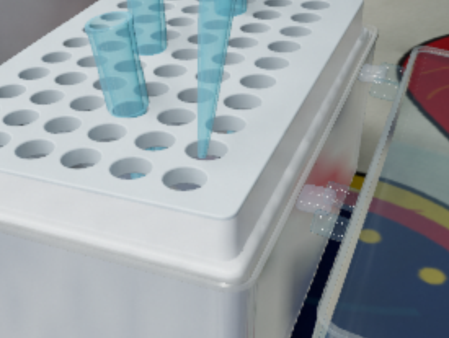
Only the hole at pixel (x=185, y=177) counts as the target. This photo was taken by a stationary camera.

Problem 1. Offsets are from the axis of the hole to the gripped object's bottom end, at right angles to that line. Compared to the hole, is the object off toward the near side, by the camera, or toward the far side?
Toward the far side, 4.4 mm.

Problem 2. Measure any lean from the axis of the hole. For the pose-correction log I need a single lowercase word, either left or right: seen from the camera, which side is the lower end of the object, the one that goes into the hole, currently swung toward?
left

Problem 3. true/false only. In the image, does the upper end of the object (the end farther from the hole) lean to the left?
false

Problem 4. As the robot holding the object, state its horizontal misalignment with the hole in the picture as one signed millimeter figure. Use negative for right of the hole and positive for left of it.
-3.2 mm

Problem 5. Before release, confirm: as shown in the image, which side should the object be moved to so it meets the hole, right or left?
Left

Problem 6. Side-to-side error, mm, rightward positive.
3.2 mm
